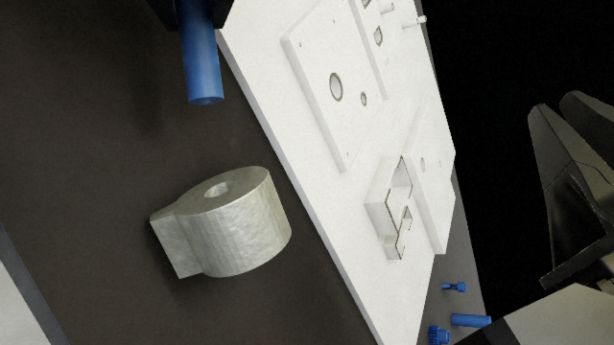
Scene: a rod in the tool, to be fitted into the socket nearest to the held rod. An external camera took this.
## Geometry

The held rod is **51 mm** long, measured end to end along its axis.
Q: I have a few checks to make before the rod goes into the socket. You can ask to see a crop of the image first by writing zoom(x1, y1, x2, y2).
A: zoom(40, 0, 340, 300)
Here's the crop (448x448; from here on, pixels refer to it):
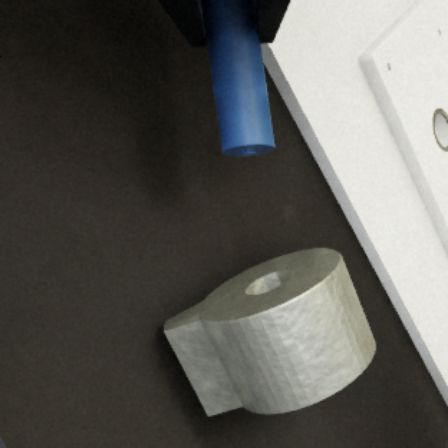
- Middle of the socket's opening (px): x=269, y=281
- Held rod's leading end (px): x=249, y=154
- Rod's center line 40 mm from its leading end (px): x=229, y=12
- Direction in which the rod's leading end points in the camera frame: [0.14, 0.99, -0.01]
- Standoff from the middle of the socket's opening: 36.6 mm
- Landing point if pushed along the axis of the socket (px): x=297, y=270
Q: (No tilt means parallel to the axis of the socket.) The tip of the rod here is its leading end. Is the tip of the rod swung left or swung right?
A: It's swung left.
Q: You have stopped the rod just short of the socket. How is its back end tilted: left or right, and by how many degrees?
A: Right, 15°
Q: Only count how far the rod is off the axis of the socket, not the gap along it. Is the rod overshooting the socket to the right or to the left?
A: right
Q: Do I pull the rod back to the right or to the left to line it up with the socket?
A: left
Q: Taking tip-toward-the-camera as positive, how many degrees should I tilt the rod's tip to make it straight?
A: -18 degrees
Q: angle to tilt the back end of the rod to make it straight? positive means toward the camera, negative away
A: +18°
